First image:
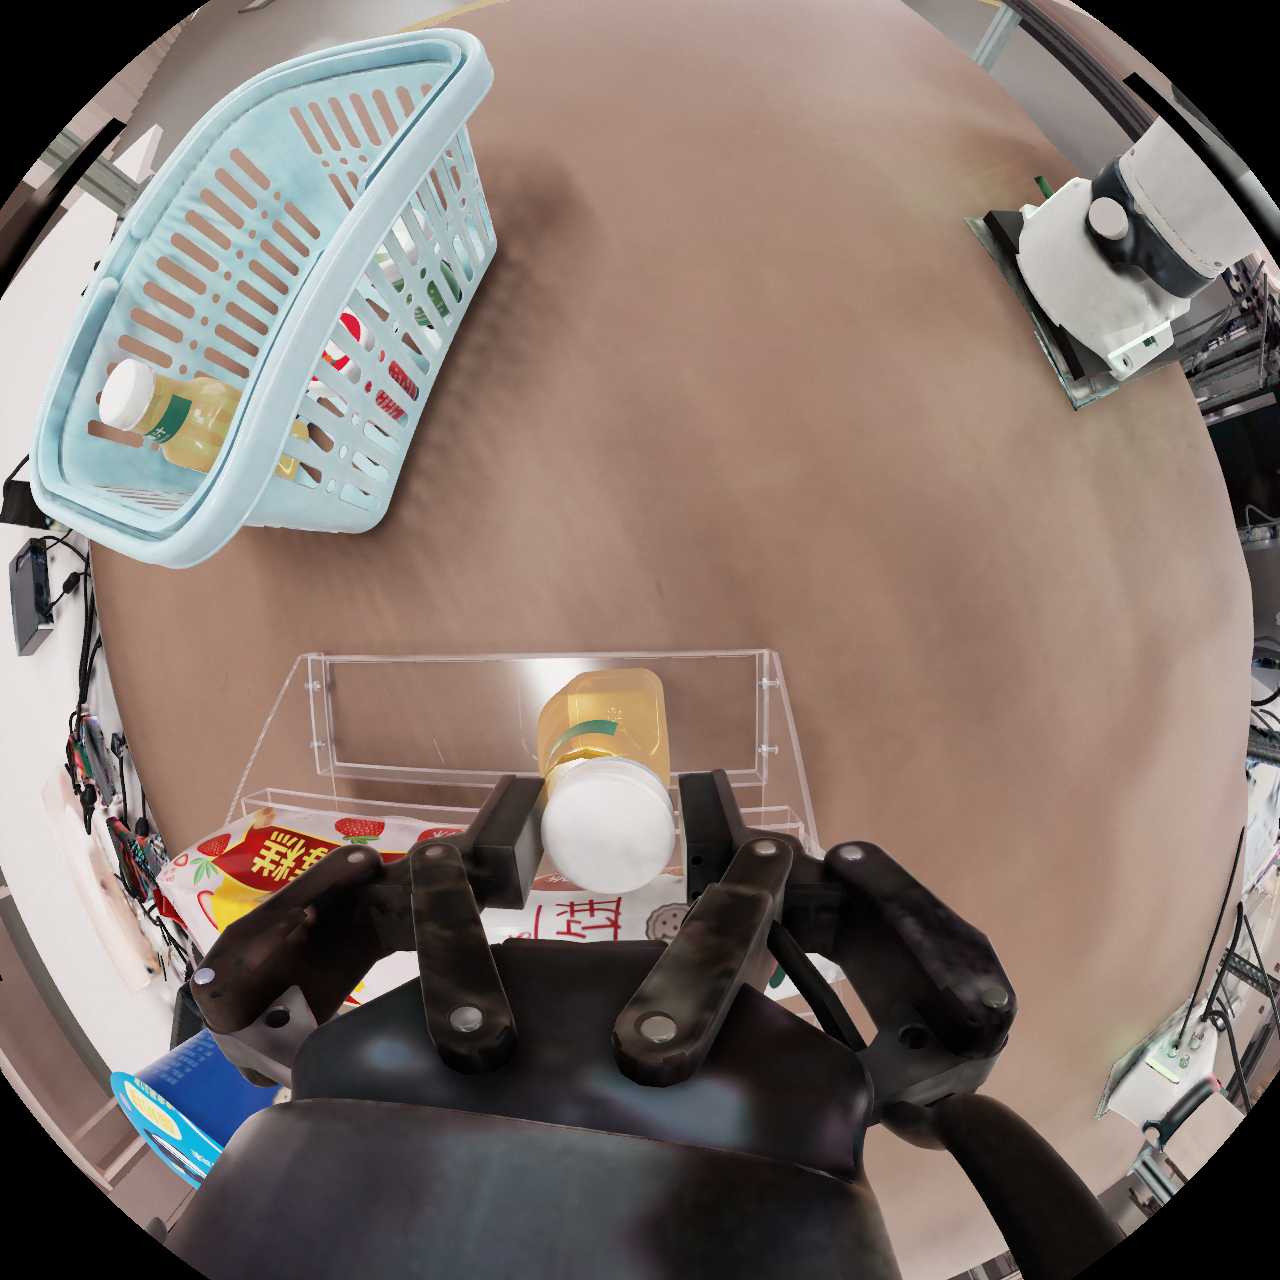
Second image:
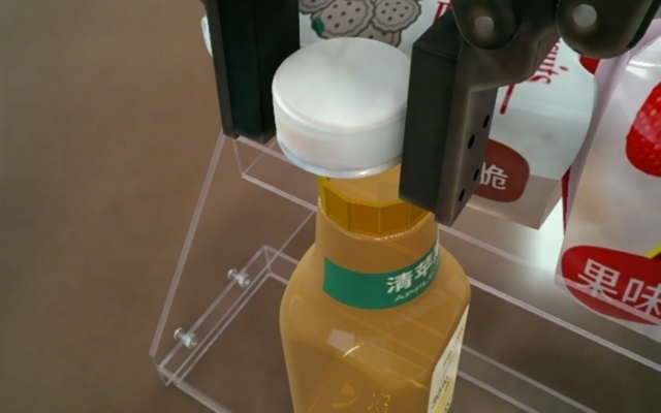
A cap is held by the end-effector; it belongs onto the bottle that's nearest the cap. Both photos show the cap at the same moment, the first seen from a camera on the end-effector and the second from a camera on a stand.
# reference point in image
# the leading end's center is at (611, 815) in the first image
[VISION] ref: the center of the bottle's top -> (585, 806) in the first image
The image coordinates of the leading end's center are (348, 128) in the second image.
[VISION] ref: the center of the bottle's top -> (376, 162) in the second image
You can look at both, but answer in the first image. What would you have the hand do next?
Move the cap 9 mm left and 3 mm away from the camera. Then push it straight on.

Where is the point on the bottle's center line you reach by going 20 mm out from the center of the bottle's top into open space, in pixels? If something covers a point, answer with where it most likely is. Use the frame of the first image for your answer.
(577, 829)

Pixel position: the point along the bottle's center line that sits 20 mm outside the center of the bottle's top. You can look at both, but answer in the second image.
(377, 106)

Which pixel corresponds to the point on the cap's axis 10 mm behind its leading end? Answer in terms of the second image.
(347, 99)

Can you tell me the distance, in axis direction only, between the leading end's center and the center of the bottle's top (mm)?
8

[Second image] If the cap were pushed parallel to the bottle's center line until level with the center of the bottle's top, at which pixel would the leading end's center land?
(349, 151)

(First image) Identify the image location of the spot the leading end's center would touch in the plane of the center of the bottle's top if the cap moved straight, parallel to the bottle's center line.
(613, 806)
